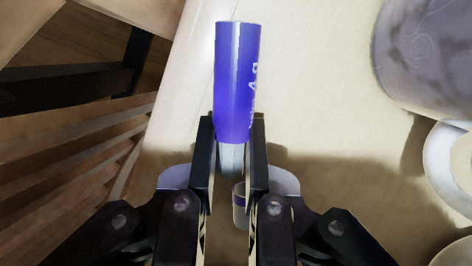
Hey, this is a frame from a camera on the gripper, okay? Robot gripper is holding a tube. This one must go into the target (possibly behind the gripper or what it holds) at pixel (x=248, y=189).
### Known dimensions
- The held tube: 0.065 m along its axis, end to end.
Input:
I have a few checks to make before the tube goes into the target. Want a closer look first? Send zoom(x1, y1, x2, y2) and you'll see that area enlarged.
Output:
zoom(140, 66, 340, 266)
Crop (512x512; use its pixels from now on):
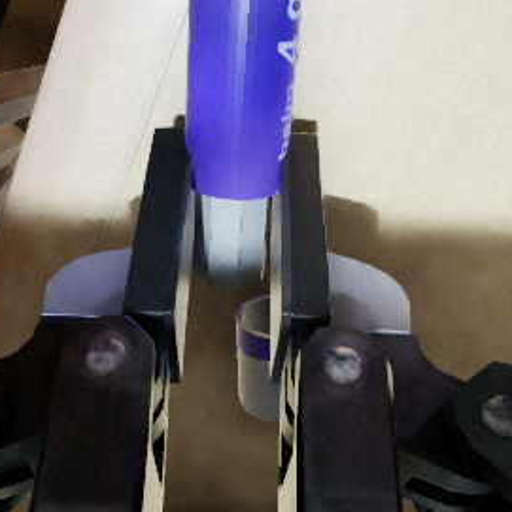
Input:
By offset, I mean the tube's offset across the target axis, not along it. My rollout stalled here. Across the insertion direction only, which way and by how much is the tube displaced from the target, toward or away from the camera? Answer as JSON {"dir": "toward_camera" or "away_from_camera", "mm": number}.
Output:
{"dir": "toward_camera", "mm": 10}
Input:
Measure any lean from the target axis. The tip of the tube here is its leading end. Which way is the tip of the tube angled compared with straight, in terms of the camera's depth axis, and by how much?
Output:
Away from the camera, 2°
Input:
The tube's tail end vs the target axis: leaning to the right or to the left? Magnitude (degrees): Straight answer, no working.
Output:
5° right
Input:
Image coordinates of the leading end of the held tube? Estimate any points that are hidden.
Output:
(228, 271)
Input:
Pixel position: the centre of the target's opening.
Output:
(278, 315)
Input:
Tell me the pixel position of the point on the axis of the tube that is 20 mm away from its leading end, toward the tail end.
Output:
(235, 170)
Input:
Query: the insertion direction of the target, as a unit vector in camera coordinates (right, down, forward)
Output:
[0.02, 0.95, 0.30]
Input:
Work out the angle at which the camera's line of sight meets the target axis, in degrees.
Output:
59
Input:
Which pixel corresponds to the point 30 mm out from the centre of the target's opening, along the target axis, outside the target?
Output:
(277, 178)
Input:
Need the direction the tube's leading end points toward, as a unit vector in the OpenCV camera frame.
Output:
[-0.07, 0.94, 0.34]
